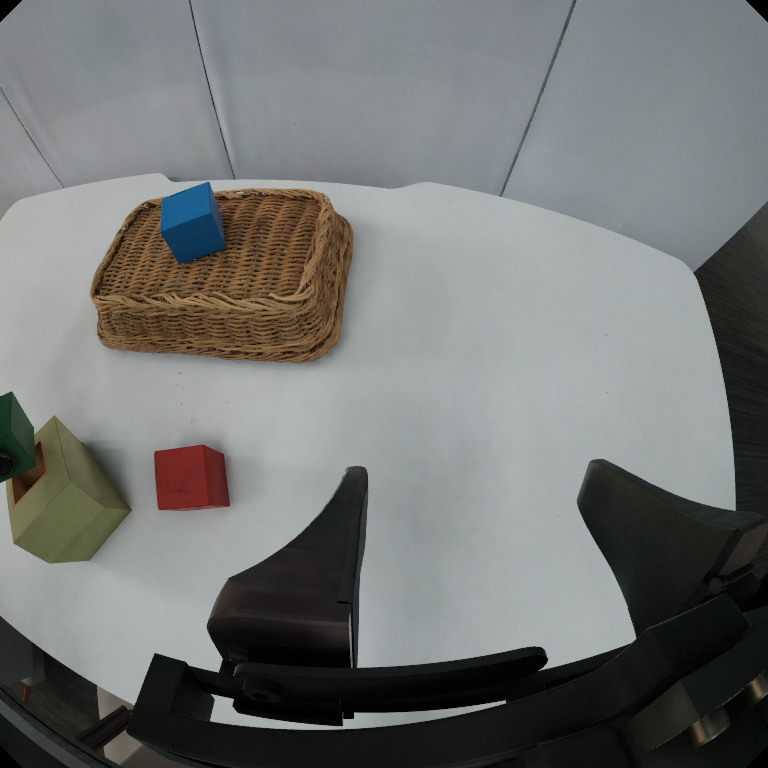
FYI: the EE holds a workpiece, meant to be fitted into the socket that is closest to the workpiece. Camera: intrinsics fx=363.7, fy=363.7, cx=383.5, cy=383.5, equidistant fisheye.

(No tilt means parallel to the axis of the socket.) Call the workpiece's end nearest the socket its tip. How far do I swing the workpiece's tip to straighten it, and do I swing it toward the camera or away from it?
15°, toward the camera
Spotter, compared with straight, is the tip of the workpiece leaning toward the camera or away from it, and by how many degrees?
Away from the camera, 15°
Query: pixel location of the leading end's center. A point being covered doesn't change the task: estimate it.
(15, 455)
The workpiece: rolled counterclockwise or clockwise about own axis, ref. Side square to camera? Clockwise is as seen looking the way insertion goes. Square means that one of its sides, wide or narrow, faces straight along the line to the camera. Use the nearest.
Clockwise
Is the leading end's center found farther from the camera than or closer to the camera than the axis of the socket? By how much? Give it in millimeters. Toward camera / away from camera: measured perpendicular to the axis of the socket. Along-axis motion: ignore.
0.4 mm closer
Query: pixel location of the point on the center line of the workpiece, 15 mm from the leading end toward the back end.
(7, 445)
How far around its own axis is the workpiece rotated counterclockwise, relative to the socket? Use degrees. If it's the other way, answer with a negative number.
-9
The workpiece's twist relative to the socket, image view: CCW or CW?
CW
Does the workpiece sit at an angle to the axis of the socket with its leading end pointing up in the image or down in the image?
Down
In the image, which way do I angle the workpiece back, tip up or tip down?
Tip up
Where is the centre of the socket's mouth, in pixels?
(27, 471)
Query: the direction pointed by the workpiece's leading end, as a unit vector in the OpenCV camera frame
[-0.20, 0.73, 0.66]
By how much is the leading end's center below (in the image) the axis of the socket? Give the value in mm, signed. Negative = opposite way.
-4.1
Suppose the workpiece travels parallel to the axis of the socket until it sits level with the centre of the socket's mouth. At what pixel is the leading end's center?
(29, 468)
